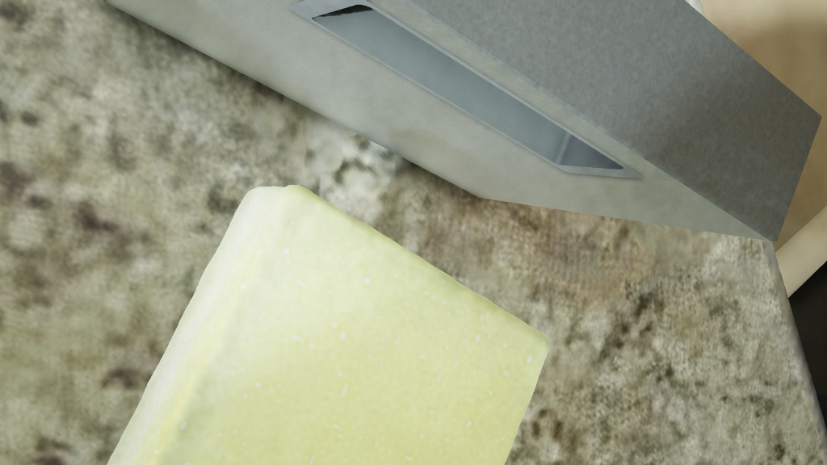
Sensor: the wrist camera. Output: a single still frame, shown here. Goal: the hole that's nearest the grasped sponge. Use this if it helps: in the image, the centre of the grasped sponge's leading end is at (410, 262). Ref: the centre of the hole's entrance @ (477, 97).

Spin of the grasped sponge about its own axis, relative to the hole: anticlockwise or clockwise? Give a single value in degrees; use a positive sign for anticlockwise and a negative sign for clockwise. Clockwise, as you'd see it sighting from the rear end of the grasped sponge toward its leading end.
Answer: +0.2
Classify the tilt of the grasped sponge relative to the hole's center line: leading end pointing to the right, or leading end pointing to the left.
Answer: Right
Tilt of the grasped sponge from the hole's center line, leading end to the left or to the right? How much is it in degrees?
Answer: Right, 1.9°
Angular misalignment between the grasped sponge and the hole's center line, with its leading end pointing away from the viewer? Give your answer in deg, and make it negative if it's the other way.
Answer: +7.9
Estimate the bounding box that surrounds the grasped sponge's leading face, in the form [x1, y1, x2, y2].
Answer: [248, 178, 558, 335]
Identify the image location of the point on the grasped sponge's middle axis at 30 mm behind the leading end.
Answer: (349, 402)
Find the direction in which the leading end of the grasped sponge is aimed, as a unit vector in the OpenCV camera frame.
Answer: [0.40, -0.89, 0.22]
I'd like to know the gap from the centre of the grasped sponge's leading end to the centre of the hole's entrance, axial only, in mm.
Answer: 36.4 mm
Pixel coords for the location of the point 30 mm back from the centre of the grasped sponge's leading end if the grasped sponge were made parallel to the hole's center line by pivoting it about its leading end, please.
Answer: (354, 402)
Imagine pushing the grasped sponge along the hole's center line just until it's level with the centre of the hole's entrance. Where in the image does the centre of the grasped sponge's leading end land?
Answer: (477, 98)
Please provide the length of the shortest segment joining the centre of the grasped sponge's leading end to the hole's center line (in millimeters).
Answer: 0.2 mm
